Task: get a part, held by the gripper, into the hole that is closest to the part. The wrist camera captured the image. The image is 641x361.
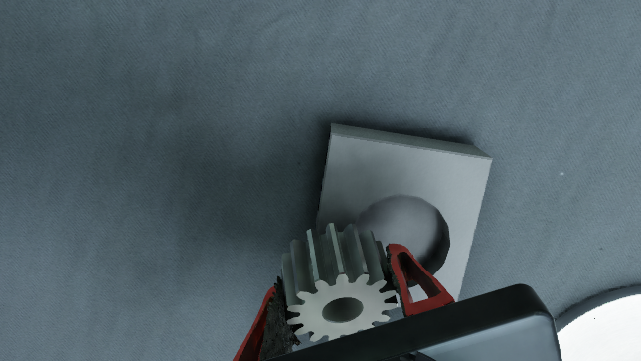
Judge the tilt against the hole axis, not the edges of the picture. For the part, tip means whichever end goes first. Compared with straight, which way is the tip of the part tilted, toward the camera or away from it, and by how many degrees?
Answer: Toward the camera, 26°

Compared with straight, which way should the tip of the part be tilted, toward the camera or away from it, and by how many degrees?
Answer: Away from the camera, 26°

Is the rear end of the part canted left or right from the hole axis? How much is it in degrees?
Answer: right, 5°

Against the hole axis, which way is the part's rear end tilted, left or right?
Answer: right

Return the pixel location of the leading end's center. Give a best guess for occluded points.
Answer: (332, 259)

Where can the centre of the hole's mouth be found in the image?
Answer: (399, 243)

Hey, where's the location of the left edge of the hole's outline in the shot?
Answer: (349, 250)

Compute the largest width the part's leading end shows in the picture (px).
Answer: 103 px

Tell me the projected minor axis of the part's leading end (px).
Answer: 68 px

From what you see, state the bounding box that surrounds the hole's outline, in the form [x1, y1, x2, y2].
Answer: [349, 194, 450, 288]

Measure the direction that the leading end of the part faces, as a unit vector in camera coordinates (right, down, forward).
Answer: [-0.18, -0.63, 0.75]

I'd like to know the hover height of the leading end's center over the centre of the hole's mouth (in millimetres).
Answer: 11 mm

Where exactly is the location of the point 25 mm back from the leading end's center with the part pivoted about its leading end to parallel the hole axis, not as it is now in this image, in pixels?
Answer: (332, 288)

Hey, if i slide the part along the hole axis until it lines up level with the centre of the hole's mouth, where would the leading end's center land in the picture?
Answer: (332, 249)

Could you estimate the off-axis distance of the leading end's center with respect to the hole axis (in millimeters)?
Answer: 29 mm
